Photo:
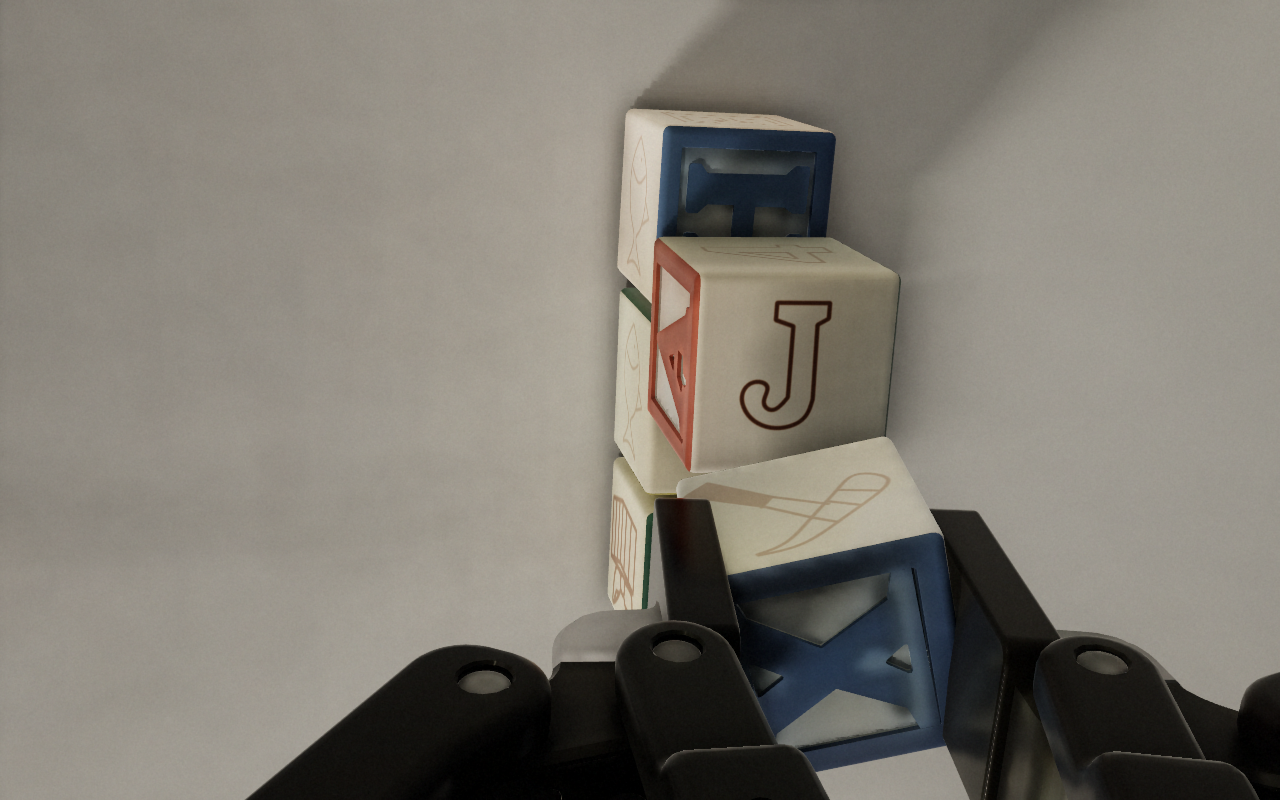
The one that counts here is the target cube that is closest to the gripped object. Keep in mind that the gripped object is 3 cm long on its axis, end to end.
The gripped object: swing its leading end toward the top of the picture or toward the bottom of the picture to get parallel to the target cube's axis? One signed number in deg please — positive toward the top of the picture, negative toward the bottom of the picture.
-3

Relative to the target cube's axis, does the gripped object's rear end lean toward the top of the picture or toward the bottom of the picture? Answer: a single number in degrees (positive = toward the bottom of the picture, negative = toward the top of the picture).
3

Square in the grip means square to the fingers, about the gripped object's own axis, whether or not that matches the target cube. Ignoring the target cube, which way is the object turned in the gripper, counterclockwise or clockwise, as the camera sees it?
It's turned counterclockwise in the gripper.

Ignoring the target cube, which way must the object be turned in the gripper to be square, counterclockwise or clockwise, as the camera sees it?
It must be turned clockwise in the gripper.

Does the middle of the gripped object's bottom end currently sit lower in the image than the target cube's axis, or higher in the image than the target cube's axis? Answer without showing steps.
higher

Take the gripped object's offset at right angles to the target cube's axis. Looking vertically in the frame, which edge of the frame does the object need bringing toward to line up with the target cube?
The bottom edge

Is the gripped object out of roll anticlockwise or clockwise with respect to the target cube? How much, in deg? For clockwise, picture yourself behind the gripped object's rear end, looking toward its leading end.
15° anticlockwise

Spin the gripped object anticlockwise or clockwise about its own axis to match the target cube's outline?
clockwise

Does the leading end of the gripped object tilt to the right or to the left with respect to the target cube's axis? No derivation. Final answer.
right
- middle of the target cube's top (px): [731, 453]
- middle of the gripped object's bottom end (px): [800, 549]
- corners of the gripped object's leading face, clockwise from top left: [673, 477], [890, 431], [920, 617], [715, 660]
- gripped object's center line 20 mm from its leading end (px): [824, 622]
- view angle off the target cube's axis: 25°
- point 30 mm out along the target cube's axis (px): [785, 519]
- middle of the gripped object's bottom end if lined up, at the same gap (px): [818, 560]
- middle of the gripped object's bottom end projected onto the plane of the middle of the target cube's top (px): [716, 443]
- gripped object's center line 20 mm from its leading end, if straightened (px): [851, 613]
